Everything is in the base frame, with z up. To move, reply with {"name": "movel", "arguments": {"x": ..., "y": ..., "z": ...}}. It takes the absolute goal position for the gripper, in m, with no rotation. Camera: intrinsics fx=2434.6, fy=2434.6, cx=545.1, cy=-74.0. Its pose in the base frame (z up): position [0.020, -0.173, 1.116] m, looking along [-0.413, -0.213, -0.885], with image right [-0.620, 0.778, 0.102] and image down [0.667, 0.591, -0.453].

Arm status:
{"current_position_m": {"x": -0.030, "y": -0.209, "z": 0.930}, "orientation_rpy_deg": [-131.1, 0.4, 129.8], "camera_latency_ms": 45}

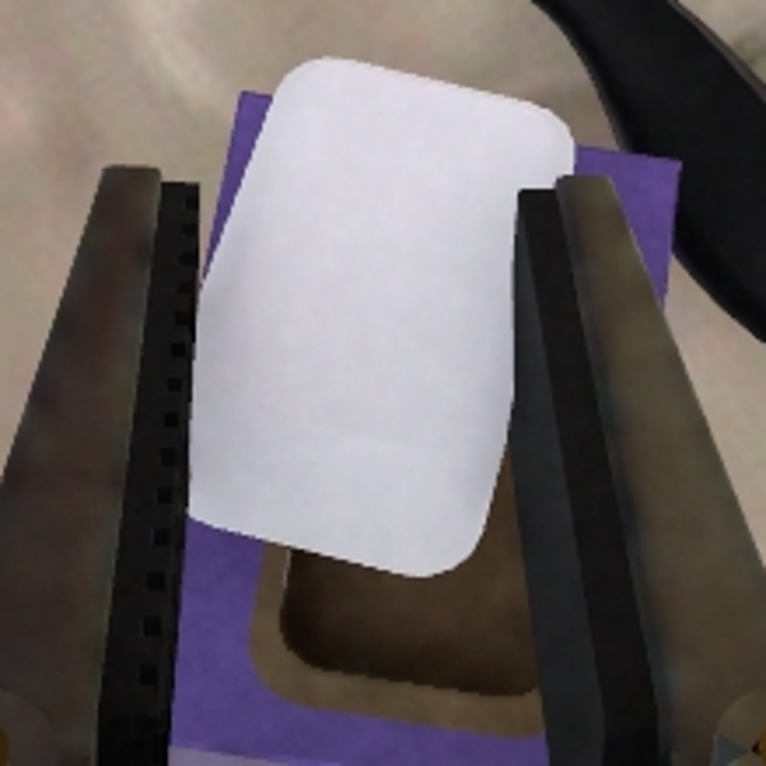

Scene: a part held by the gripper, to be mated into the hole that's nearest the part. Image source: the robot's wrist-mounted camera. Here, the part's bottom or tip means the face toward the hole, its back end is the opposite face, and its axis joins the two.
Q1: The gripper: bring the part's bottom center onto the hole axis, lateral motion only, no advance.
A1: {"name": "movel", "arguments": {"x": -0.035, "y": -0.202, "z": 0.930}}
